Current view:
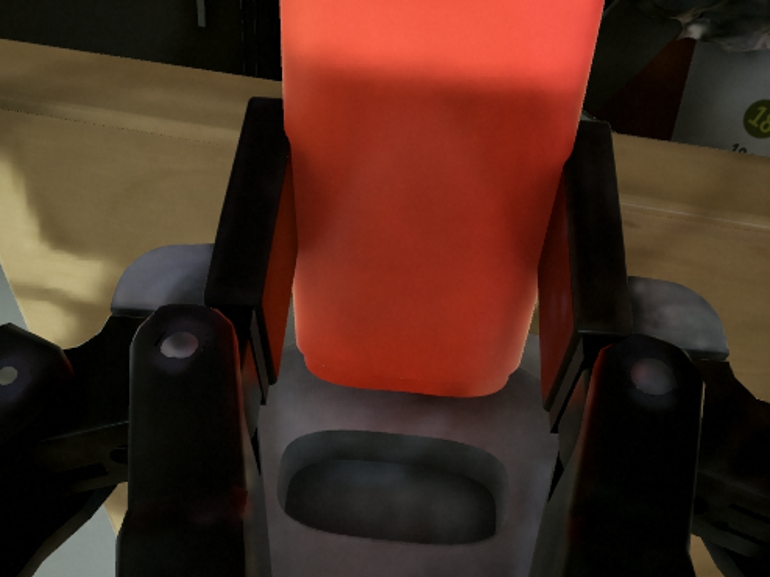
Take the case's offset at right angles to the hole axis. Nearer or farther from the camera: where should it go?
nearer

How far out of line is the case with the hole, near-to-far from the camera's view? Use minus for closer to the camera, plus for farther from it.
+23.6 mm

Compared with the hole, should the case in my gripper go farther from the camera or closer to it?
It should go closer to the camera.

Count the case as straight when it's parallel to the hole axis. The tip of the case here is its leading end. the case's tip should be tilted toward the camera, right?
no
